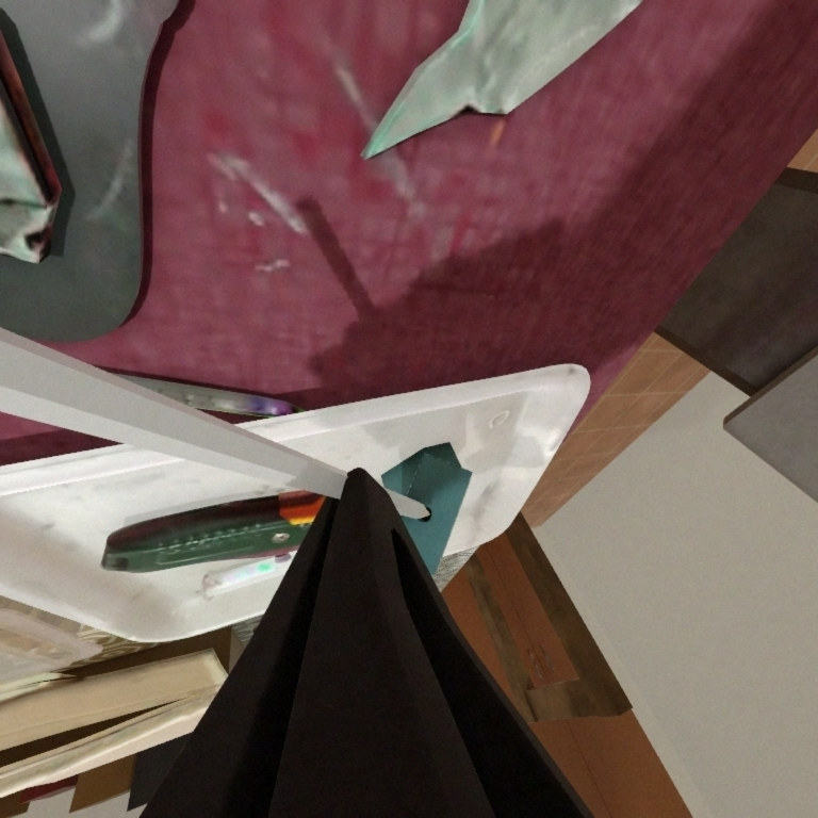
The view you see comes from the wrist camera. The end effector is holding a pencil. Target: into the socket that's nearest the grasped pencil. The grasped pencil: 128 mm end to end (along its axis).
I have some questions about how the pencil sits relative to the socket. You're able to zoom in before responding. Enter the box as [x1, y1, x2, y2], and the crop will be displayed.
[360, 470, 470, 580]
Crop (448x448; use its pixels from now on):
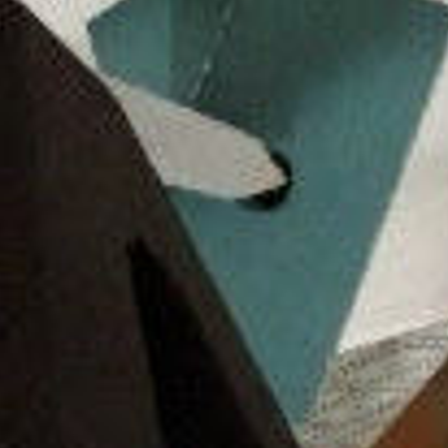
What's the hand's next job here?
Tilt the pencil's back end 11 degrees right and 4 degrees toward the bottom of the picture, pivoting on its leading end. Move the pencil 0.2 cm left. Then push it straight in.
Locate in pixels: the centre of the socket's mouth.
(259, 178)
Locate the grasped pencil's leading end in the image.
(279, 179)
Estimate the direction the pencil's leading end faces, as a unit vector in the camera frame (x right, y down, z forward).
[0.33, 0.38, 0.86]
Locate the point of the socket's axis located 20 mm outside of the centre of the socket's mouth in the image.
(236, 172)
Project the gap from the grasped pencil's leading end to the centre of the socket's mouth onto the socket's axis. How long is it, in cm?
Unclear from nearly end-on: roughly 0 to 1.2 cm. A look from the side would settle it.
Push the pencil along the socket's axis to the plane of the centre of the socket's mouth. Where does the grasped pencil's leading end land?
(282, 180)
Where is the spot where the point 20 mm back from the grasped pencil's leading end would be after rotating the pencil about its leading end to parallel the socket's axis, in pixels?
(258, 172)
